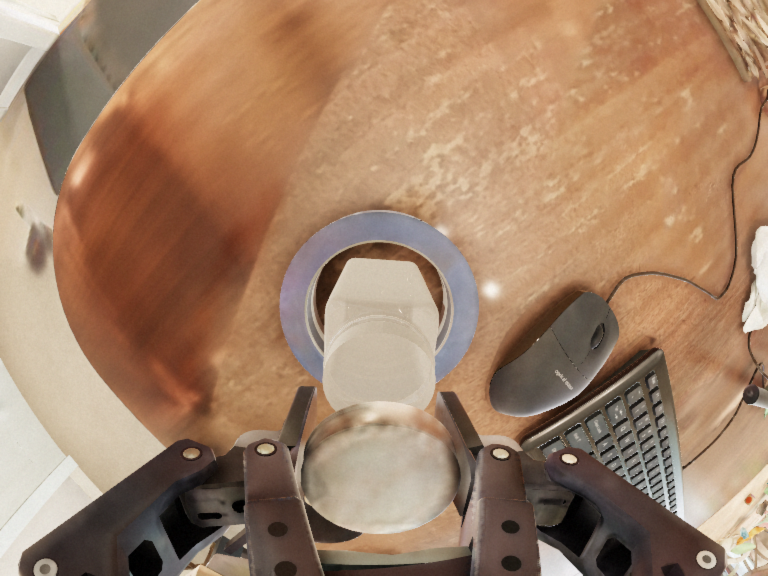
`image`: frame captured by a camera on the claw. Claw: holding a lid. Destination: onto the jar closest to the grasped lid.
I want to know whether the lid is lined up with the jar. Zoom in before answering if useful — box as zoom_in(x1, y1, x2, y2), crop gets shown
zoom_in(220, 256, 540, 576)
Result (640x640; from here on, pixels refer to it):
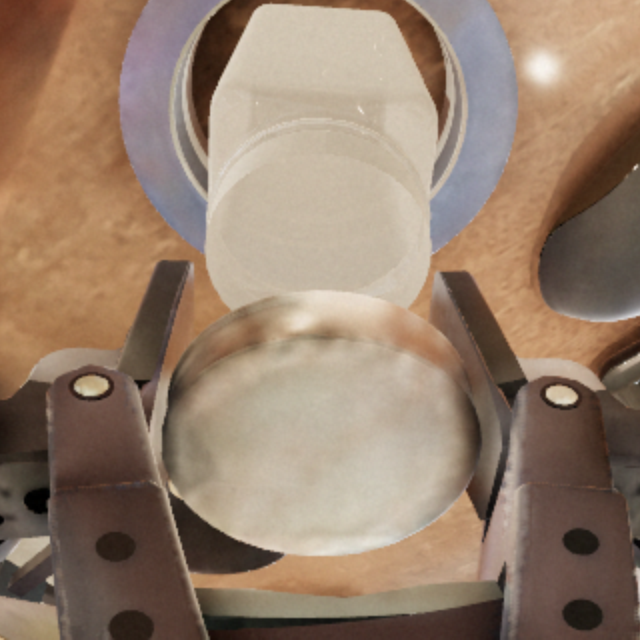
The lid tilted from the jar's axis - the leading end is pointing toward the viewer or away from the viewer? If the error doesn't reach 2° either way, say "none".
Away
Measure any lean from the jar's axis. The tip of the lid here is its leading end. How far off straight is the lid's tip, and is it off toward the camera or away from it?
4°, away from the camera
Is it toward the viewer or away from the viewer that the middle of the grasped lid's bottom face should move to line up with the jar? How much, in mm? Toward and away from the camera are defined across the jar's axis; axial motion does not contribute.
Toward, 16.6 mm
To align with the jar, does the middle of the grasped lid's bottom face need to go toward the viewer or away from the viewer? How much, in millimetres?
Toward, 16.6 mm
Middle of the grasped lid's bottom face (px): (320, 416)
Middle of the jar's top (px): (317, 258)
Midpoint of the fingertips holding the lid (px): (311, 309)
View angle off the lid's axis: 41°
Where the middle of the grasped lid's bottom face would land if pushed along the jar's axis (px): (320, 340)
